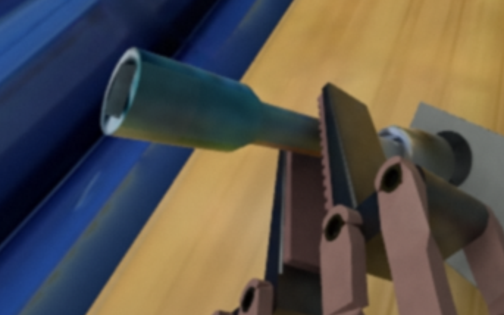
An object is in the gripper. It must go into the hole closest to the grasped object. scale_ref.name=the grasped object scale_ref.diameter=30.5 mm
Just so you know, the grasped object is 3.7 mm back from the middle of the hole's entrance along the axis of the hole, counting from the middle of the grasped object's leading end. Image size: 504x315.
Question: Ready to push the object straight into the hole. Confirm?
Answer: No. Tilt the object's back end 4° away from the camera, pivoting on its leading end. Move the object 3.3 mm up in the image and 6.7 mm toward the camera. Then slide it straight in.
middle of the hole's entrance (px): [445, 160]
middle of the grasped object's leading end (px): [429, 162]
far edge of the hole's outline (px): [421, 154]
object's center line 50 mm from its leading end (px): [368, 150]
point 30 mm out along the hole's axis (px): [410, 151]
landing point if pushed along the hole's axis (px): [433, 163]
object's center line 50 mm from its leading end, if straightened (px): [364, 148]
